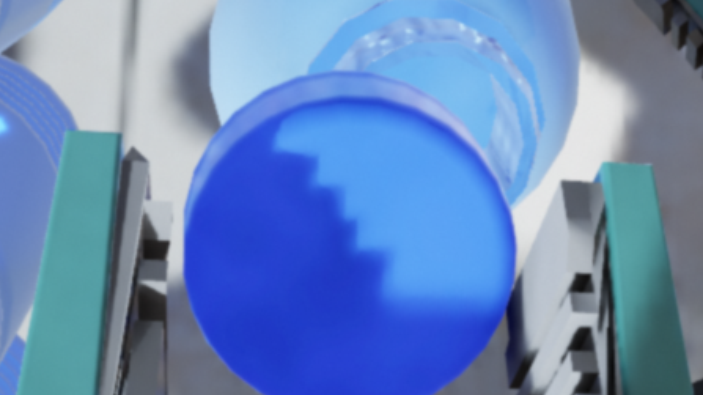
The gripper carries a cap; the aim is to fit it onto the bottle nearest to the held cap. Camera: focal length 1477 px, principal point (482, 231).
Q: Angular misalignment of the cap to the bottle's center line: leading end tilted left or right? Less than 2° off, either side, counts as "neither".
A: neither

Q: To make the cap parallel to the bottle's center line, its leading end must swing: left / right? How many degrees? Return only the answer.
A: 1° right

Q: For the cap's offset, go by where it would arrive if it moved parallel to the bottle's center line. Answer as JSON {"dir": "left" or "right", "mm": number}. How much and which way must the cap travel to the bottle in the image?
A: {"dir": "right", "mm": 11.8}
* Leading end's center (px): (344, 226)
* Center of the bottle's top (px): (434, 144)
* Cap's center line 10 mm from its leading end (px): (351, 254)
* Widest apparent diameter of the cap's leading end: 316 px
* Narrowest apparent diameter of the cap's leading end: 303 px
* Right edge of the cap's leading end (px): (500, 221)
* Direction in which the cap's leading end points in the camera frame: [-0.15, -0.24, 0.96]

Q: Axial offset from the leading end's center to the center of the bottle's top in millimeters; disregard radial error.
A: Can't tell exactly when looking along the axis: about 33 to 52 mm. A side view would settle it.
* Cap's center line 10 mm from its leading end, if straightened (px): (349, 256)
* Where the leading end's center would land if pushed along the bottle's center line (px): (332, 147)
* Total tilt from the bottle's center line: 1°
